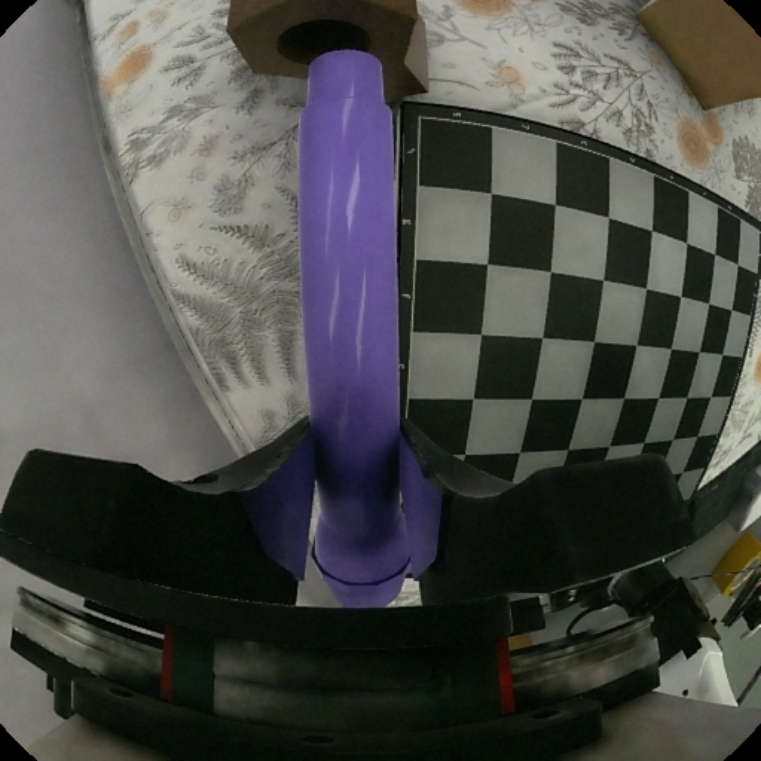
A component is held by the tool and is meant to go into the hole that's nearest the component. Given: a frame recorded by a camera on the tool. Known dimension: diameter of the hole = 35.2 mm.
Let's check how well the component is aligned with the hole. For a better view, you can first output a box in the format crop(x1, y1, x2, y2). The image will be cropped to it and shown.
crop(90, 0, 560, 470)
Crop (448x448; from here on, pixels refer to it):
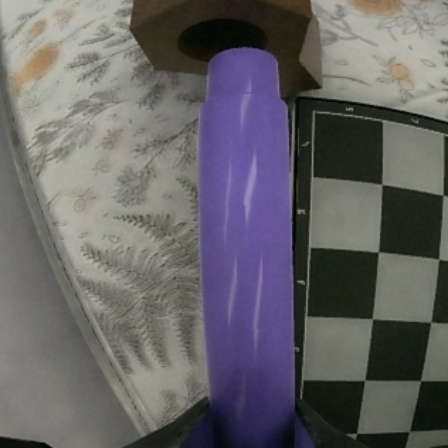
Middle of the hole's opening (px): [222, 42]
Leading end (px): [243, 62]
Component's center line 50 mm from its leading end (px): [244, 185]
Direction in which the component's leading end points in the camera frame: [-0.02, -0.94, -0.35]
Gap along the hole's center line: 14.6 mm
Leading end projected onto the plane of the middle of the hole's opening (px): [243, 33]
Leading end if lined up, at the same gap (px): [221, 71]

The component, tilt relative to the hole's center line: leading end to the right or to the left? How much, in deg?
0°

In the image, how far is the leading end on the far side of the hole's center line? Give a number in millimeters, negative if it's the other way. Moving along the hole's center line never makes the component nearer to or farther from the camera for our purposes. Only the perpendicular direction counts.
-6.8

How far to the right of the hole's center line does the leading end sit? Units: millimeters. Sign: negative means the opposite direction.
7.8
